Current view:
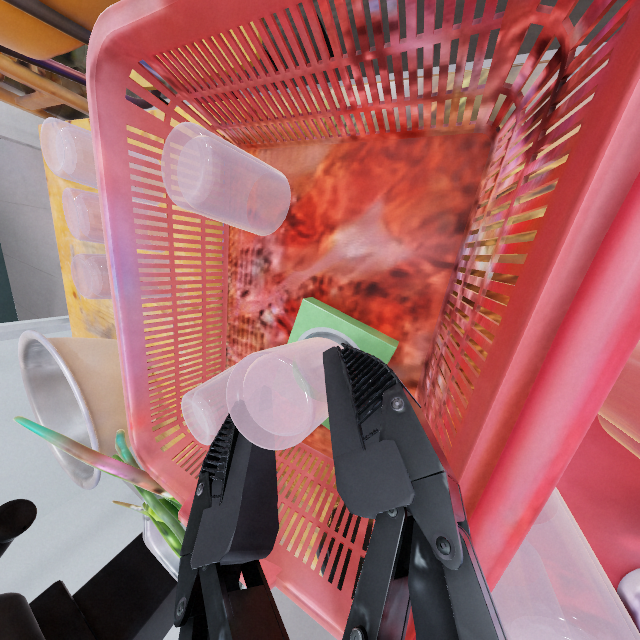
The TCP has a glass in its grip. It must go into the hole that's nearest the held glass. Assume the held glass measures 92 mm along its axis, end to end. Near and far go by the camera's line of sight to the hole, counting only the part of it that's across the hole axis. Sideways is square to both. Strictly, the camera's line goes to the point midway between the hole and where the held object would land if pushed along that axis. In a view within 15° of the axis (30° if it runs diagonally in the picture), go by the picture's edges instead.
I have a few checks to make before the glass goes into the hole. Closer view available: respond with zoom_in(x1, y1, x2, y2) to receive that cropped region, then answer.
zoom_in(230, 310, 430, 510)
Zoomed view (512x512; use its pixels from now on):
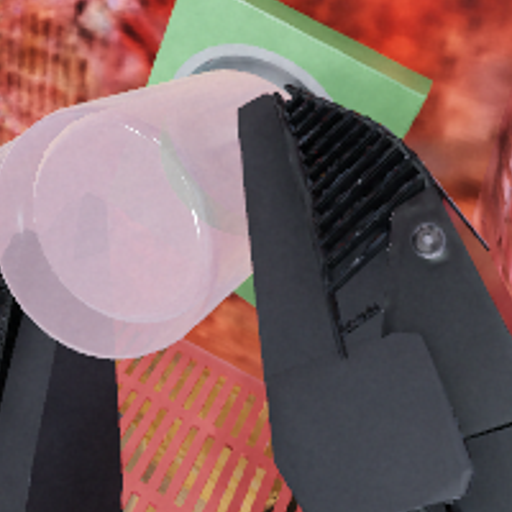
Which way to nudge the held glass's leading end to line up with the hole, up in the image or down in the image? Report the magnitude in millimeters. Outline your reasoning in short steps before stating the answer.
Leading end at (236, 154), hole at (252, 136)
Gap along the axis ≈ 16.8 mm
Pushed straight in, it lands at (254, 137)
Its miss has a component of 1.7 px down in the image
Scale that way ≈ 2.66 px/mm
Offset = 1.7 / 2.66 = 0.6 mm
Answer: 0.6 mm up
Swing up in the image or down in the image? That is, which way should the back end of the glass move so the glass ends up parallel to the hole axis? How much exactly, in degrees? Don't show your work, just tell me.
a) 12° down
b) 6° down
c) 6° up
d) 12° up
b
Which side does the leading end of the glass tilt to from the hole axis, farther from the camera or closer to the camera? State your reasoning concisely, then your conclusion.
If it were straight, the glass would be seen about 35° from end-on
It's seen about 21° from end-on
Its back end leans 35 - 21 = 14° closer to the camera, so its leading end points farther from the camera
Answer: farther
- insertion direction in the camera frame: [0.43, -0.19, 0.88]
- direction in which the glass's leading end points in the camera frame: [0.34, 0.06, 0.94]
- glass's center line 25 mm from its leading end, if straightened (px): (202, 185)
